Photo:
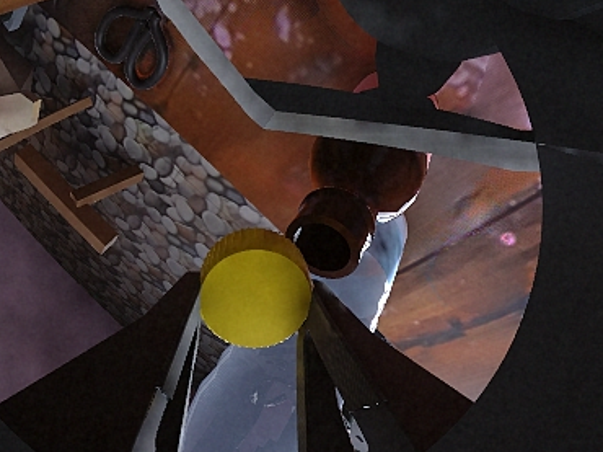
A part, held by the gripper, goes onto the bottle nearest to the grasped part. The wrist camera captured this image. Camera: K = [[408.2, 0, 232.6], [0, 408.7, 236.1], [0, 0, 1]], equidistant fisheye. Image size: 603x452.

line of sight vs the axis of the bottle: 44°
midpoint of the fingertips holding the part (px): [253, 291]
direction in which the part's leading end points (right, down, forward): [0.02, -0.34, 0.94]
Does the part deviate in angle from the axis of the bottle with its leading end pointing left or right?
left
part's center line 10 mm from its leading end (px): [255, 294]
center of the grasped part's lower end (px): [254, 278]
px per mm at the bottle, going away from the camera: 2.3
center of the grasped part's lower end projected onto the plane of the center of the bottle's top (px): [284, 236]
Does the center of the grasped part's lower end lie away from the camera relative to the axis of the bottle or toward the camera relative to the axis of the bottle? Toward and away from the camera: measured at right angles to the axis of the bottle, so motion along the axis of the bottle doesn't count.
away
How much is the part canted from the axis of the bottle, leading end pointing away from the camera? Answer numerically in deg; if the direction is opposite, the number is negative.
+31
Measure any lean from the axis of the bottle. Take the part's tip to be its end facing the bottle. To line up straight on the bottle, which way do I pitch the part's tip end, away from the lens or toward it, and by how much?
Toward the lens, 31°
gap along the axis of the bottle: 21 mm
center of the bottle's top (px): [321, 248]
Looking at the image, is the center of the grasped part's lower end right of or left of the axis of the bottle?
left
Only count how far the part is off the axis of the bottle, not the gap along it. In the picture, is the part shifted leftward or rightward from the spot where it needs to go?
It's shifted leftward.
